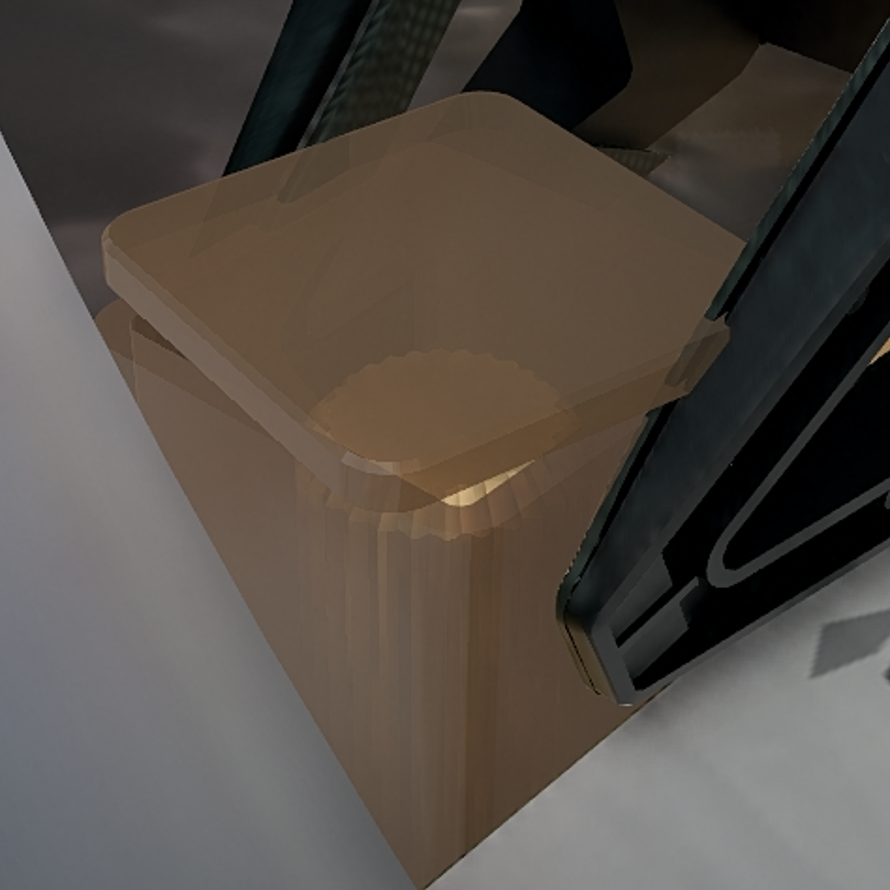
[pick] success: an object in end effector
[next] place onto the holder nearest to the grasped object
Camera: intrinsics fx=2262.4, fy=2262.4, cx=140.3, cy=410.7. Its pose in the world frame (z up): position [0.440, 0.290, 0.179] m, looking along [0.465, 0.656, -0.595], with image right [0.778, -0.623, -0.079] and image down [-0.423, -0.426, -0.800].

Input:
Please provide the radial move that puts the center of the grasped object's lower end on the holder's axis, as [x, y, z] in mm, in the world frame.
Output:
[0.3, 0.7, 0.0]
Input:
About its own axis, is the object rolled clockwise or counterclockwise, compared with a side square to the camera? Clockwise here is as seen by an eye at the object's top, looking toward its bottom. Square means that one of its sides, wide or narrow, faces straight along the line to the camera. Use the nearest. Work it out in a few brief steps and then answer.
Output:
Across its bottom, its midline runs from [217, 386] to [644, 217]
Square to the camera, that would run from [181, 297] to [706, 298]
So it's rolled about 36° counterclockwise
Answer: Counterclockwise
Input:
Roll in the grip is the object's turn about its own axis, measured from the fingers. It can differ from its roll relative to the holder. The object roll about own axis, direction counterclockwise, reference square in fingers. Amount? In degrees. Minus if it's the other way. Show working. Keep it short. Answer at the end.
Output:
Across its bottom, its midline runs from [217, 386] to [644, 217]
Square in the fingers, that would run from [254, 413] to [604, 196]
So it's rolled about 13° clockwise
Answer: -13
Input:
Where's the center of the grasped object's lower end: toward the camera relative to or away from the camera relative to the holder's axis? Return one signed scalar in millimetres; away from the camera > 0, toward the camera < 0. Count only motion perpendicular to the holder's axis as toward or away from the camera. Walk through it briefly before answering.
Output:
Bottom at [439, 298], holder at [436, 312]
Gap along the axis ≈ 1.8 mm
Pushed straight on, it lands at [439, 317]
Its miss has a component of 5.1 px toward the camera
Scale that way ≈ 7.52 px/mm
Offset = 5.1 / 7.52 = 0.7 mm
Answer: -0.7
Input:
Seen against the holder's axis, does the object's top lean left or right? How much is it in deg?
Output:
0°
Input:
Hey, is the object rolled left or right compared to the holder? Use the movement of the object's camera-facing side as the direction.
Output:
Left
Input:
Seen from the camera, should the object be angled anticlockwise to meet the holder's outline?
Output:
Yes
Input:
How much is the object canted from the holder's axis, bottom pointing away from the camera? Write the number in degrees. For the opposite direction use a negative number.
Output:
0
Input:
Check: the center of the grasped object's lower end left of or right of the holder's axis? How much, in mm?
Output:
Right, 0.3 mm
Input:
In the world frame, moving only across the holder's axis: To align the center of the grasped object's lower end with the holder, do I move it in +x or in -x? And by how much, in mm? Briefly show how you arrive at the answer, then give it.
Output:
Move right ≈ -0.3 mm, along [0.71, -0.70, 0.00]
Move away from the camera ≈ 0.7 mm, along [0.70, 0.71, 0.00]
x: -0.3 × 0.71 + 0.7 × 0.7 = 0.3 mm
Answer: +x, 0.3 mm
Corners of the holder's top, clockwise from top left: [67, 326], [412, 127], [815, 298], [466, 553]
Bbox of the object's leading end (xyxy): [85, 117, 826, 531]
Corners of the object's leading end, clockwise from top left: [85, 264], [490, 117], [826, 335], [374, 531]
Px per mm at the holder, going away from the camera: 7.5
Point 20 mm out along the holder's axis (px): [435, 77]
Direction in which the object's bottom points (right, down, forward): [0.07, 0.80, 0.59]
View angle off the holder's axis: 56°
